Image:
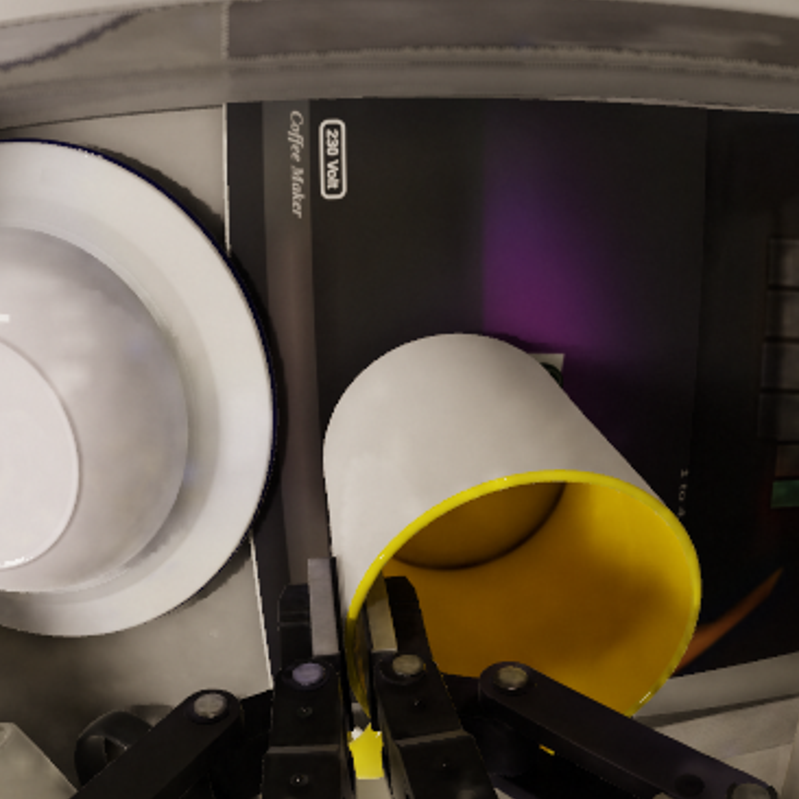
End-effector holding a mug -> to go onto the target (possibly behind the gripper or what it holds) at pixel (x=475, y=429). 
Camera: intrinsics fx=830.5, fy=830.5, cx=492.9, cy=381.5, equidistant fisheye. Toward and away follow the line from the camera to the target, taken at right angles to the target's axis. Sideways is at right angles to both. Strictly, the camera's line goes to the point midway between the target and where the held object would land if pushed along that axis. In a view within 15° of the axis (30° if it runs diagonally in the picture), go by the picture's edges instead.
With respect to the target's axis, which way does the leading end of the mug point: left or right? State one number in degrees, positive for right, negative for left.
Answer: -1
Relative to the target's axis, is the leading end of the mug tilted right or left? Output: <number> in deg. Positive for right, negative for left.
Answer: -1
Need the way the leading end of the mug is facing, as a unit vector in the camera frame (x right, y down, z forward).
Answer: [-0.23, -0.35, 0.91]
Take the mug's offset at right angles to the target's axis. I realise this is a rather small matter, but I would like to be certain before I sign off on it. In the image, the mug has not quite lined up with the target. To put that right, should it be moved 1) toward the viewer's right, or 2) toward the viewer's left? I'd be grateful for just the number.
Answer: 1
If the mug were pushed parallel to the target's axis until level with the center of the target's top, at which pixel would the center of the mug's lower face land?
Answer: (447,446)
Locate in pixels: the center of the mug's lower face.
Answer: (449,452)
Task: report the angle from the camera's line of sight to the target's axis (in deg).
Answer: 21
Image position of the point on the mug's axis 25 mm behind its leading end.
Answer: (465,489)
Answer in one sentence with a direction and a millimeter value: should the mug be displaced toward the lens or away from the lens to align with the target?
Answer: It should be displaced 1.4 mm toward the lens.
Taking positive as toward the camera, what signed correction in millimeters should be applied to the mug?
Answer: +1.4 mm
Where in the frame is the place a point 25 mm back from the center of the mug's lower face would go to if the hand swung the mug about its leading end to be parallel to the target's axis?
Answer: (461,482)
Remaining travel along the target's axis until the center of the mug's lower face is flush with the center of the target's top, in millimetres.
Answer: 6.1 mm
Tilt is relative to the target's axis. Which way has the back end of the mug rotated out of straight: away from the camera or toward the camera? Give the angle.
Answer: Away from the camera, 6°
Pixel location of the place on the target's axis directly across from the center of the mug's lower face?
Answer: (478,435)
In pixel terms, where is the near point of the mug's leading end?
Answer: (399,344)
